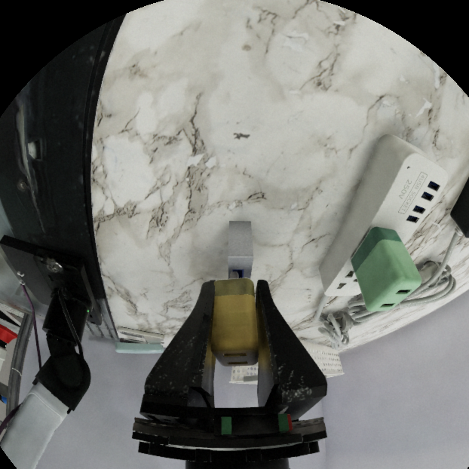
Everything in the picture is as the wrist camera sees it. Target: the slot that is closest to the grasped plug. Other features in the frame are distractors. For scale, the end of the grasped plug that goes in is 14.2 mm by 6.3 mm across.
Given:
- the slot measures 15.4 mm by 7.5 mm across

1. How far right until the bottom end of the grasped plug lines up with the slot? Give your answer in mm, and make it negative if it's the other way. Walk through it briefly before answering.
Leading end at (235, 277), slot at (237, 276)
Gap along the axis ≈ 1.1 mm
Pushed straight in, it lands at (235, 276)
Its miss has a component of 2.8 px left
Scale that way ≈ 1.33 px/mm
Offset = 2.8 / 1.33 = 2.1 mm
=> +2.1

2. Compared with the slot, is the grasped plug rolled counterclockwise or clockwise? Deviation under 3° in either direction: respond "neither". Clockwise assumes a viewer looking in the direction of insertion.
counterclockwise

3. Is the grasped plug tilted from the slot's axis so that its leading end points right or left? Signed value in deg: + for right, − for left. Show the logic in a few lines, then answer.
Leading end at (235, 277)
50 mm back along its center line: (235, 340)
If it were straight, that would be at (235, 342)
The difference has a component of 0.6 px right
At about 1.6 px/mm, that's 0.6 / 1.6 = 0.4 mm
Its rear end leans asin(0.4 / 50) = 0° that way
=> 0

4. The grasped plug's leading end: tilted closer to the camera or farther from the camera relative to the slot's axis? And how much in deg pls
5° farther

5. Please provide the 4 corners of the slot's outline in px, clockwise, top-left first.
(233, 270), (243, 270), (242, 281), (232, 281)

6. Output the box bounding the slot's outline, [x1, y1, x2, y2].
[232, 270, 243, 281]

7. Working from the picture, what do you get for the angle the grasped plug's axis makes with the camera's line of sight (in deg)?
51

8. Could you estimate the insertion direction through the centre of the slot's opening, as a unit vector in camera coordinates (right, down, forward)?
[-0.02, -0.84, 0.54]
